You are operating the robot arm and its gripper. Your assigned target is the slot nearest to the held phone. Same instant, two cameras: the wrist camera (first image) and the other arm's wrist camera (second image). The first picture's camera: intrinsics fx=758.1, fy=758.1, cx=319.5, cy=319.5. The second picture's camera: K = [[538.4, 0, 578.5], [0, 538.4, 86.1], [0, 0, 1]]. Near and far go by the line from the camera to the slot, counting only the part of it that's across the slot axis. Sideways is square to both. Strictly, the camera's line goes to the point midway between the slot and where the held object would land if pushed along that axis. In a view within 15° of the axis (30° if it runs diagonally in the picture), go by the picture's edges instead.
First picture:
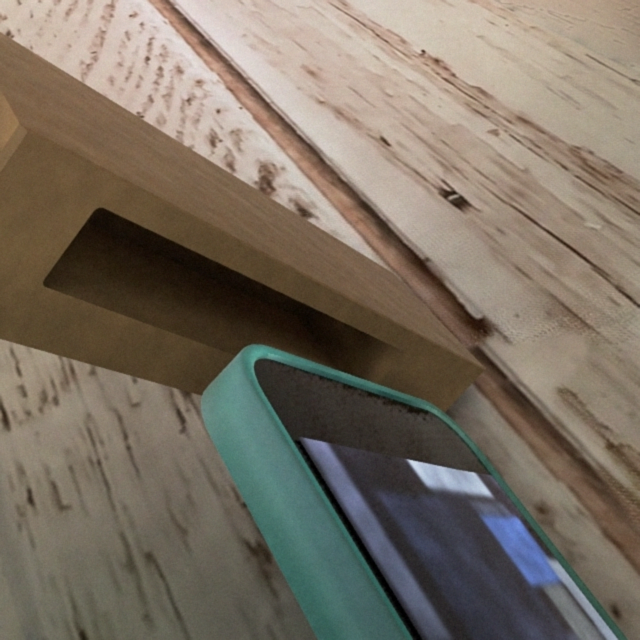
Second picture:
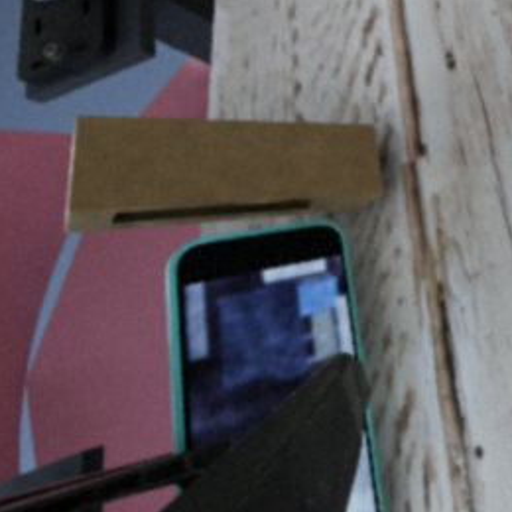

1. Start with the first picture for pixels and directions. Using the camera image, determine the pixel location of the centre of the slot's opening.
[261, 326]
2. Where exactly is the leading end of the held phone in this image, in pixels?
[338, 392]
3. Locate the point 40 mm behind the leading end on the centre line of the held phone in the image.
[462, 575]
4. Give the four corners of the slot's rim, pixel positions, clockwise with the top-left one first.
[97, 205], [406, 352], [362, 400], [39, 286]
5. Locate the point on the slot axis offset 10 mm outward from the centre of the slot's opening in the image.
[287, 361]
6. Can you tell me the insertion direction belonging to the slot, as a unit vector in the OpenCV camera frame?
[-0.49, -0.61, 0.62]
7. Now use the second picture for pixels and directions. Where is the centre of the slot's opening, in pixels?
[224, 210]
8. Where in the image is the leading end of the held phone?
[262, 230]
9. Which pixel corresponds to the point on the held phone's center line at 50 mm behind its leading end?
[272, 334]
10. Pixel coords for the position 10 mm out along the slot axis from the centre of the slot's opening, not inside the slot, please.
[225, 230]
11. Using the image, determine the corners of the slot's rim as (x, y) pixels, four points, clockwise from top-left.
[115, 212], [319, 199], [309, 208], [111, 223]
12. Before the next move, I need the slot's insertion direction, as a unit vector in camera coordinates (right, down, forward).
[-0.27, -0.88, 0.38]
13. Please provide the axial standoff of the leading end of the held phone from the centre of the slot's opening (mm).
11.0 mm
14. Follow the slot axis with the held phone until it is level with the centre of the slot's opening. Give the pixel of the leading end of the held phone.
[261, 208]
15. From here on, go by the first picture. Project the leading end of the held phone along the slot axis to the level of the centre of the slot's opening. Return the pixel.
[310, 355]
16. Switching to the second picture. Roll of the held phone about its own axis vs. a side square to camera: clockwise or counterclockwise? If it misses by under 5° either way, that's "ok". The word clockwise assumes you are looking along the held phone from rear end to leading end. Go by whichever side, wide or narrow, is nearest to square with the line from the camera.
clockwise
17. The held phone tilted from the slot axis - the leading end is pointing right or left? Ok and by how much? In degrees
left, 2.4°
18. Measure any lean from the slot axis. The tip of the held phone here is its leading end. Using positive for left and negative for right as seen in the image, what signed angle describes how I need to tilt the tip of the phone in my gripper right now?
-2.4°
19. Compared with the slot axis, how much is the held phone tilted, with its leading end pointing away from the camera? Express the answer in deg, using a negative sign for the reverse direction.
-4.8
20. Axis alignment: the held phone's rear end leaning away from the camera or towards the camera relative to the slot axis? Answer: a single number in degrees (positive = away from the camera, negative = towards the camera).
4.8
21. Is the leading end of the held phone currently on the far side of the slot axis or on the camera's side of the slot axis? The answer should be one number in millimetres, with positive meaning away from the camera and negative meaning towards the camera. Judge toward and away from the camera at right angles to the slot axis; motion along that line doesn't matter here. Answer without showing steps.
5.6
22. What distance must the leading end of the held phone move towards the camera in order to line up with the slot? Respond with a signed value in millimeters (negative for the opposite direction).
5.6
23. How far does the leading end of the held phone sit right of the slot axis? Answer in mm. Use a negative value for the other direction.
15.4
